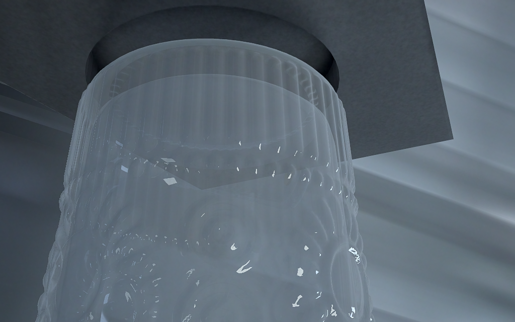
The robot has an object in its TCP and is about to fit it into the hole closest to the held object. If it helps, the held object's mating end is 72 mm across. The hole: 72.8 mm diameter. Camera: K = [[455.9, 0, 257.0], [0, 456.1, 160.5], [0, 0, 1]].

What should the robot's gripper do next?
Shift the object 0.32 cm away from the camera. Then guide it straight in.
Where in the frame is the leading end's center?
(215, 108)
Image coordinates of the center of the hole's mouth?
(215, 92)
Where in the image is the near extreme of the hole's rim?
(216, 5)
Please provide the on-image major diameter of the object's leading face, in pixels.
241 px
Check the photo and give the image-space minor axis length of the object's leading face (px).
121 px
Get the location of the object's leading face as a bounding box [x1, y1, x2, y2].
[92, 32, 333, 154]
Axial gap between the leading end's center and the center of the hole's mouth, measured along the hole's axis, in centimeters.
0.73 cm
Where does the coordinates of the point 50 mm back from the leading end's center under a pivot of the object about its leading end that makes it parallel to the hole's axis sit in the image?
(213, 289)
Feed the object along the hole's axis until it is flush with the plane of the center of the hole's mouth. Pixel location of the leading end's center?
(216, 86)
